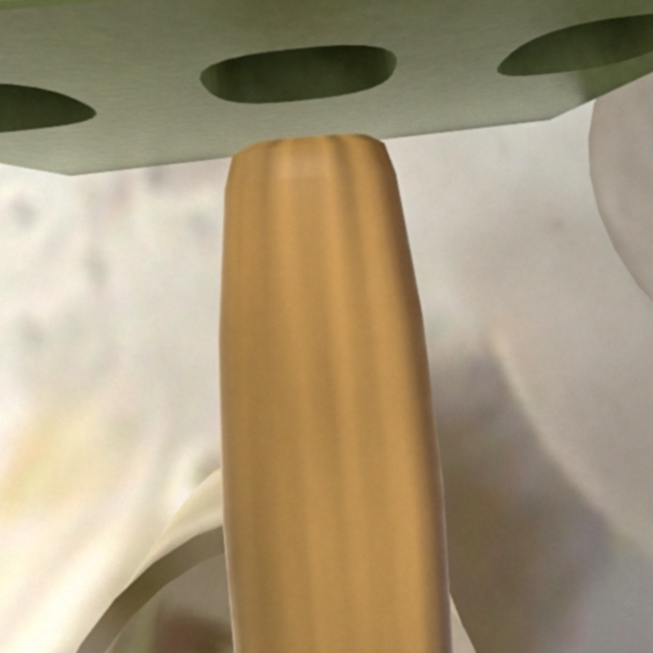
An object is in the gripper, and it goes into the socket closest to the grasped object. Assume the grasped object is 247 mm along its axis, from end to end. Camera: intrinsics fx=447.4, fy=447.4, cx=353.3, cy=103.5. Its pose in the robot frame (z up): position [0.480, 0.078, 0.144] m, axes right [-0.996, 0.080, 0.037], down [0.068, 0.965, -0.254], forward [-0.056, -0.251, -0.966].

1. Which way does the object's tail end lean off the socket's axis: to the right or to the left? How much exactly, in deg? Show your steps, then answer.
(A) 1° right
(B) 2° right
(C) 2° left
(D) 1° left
Leading end at (309, 142)
50 mm back along its center line: (337, 516)
If it were straight, that would be at (350, 533)
The difference has a component of 11.5 px to the left
At about 7.83 px/mm, that's 11.5 / 7.83 = 1.5 mm
Its tail end leans asin(1.5 / 50) = 2° that way, so its leading end points to the right
Final answer: C
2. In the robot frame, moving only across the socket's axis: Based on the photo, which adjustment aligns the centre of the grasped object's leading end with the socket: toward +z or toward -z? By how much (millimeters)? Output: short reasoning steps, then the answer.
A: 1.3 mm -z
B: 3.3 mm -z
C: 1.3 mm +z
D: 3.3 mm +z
Move to the right ≈ -0.2 mm, along [-1.00, -0.05, -0.04]
Move further from the camera ≈ 3.3 mm, along [0.04, 0.00, -1.00]
z: -0.2 × -0.04 + 3.3 × -1.0 = -3.3 mm
Final answer: B
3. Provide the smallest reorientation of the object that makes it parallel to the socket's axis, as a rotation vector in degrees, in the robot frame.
[4, 0, 2]
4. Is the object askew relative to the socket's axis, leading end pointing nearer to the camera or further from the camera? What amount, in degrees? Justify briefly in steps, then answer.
Leading end at (309, 142)
50 mm back along its center line: (337, 516)
If it were straight, that would be at (350, 533)
The difference has a component of 18.2 px further from the camera
At about 5.02 px/mm, that's 18.2 / 5.02 = 3.6 mm
Its tail end leans asin(3.6 / 50) = 4° that way, so its leading end points nearer to the camera
Final answer: 4° nearer
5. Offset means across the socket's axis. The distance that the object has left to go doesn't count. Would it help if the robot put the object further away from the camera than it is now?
Yes
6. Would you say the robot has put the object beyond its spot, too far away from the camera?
No
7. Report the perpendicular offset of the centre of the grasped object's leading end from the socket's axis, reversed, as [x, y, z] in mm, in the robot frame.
[0.3, 0.0, -3.3]
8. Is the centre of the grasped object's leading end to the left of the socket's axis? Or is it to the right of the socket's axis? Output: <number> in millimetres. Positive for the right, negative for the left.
0.2
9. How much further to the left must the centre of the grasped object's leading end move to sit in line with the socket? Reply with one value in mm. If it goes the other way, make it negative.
0.2
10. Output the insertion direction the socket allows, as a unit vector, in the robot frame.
[0.05, -1.00, 0.00]
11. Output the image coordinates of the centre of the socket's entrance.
(302, 78)
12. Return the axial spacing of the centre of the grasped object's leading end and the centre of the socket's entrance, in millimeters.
11.4
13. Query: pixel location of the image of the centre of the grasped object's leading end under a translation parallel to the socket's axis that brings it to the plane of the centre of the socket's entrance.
(302, 72)
